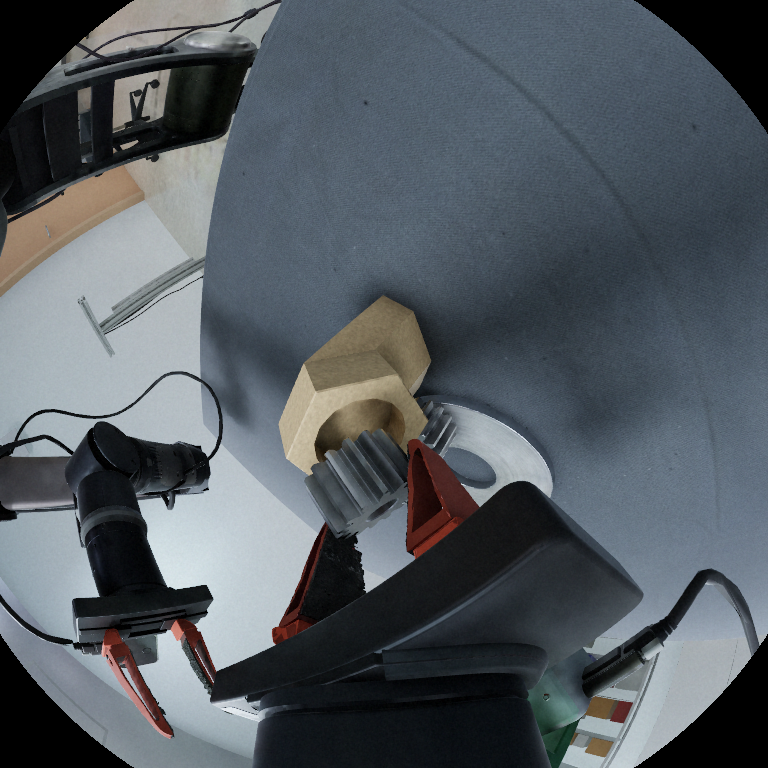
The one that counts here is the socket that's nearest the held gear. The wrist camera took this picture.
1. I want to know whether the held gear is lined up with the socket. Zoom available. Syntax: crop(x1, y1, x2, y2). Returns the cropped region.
crop(210, 330, 450, 570)
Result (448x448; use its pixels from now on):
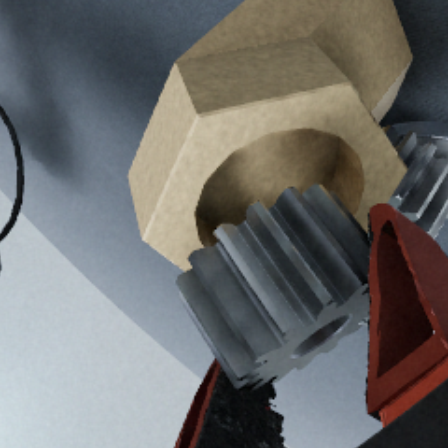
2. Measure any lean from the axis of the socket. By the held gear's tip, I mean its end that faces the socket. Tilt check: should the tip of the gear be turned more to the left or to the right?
right
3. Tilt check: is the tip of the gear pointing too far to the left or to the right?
left
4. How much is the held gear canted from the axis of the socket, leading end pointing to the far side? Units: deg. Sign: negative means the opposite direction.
-21
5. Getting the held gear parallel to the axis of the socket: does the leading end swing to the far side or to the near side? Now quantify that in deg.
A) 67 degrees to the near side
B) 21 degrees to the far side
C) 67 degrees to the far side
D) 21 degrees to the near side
B
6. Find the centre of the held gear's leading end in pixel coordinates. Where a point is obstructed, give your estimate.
(257, 246)
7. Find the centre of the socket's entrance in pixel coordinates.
(283, 205)
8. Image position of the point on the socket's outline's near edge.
(253, 139)
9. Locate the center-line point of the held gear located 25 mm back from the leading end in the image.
(321, 335)
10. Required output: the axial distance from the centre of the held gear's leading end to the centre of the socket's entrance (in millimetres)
9.4 mm
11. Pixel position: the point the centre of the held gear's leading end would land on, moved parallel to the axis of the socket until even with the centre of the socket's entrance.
(245, 220)
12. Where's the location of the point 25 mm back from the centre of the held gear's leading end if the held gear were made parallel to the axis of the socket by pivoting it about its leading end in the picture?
(297, 329)
